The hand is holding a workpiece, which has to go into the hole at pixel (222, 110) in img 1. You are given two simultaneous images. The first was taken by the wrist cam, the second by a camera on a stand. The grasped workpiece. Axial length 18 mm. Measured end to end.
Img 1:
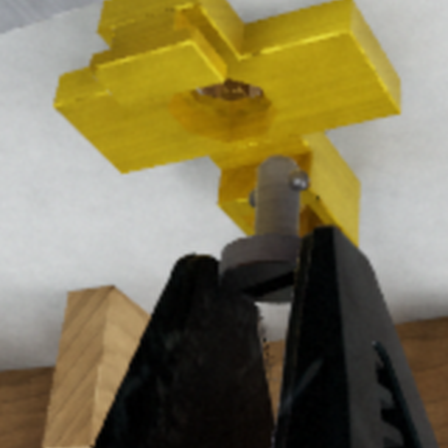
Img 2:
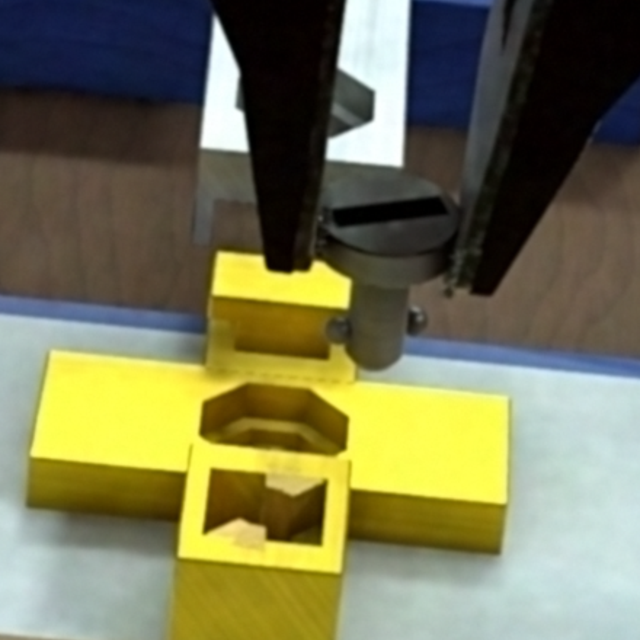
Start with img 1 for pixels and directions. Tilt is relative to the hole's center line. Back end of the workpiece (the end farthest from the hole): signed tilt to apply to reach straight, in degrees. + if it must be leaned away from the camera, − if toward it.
-4°
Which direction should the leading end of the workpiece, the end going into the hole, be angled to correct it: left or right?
right
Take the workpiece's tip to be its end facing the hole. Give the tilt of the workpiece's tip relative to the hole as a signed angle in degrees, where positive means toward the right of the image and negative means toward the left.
-2°
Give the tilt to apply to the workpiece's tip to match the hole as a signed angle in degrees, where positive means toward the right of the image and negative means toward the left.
+2°
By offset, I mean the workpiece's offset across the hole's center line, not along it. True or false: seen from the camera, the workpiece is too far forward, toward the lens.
True
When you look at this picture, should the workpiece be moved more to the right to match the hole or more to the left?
left
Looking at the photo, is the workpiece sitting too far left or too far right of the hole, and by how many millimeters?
Too far right, 8.7 mm
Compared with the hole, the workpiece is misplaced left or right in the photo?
Right
